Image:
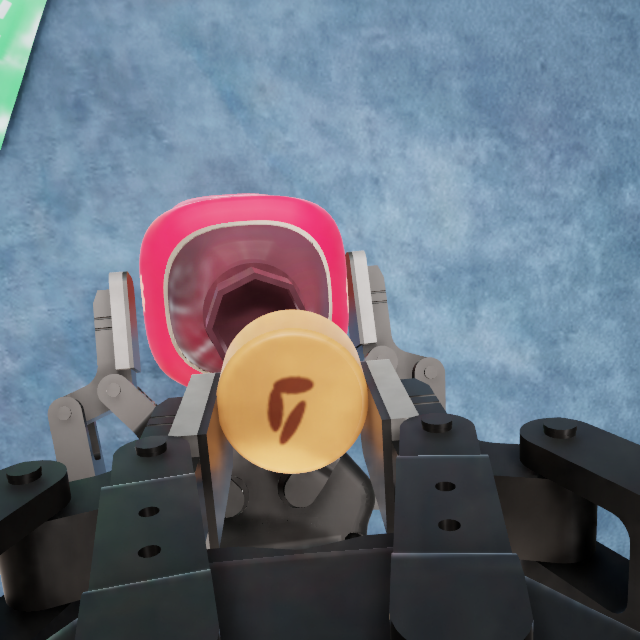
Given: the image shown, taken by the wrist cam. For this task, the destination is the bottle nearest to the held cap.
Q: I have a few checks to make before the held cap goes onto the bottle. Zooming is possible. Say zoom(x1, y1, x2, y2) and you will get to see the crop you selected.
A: zoom(150, 230, 410, 490)
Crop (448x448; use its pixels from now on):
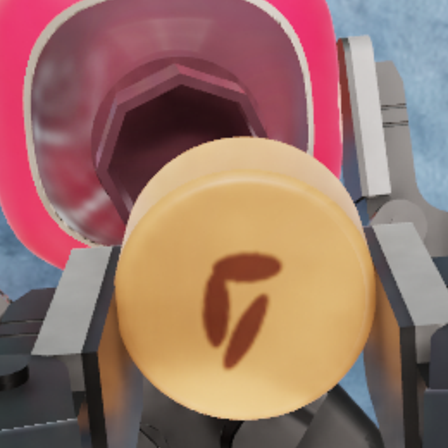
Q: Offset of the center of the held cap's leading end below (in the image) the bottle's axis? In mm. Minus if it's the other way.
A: 8.4
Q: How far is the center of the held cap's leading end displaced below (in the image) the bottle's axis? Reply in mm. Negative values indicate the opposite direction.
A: 8.4
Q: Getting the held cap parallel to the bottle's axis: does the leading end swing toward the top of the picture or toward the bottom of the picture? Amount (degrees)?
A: down, 3 degrees
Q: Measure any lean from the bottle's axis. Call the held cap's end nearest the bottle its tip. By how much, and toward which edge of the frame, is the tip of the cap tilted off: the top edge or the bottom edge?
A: 3° toward the top edge
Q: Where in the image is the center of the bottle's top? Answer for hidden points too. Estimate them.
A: (187, 163)
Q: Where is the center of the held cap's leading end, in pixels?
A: (244, 254)
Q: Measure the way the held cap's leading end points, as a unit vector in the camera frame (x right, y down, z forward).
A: [-0.04, -0.22, 0.98]
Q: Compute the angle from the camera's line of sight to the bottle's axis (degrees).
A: 11 degrees
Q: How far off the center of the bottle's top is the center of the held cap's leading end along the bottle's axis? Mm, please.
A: Can't tell exactly from nearly end-on: about 14 to 33 mm. A look from the side would settle it.
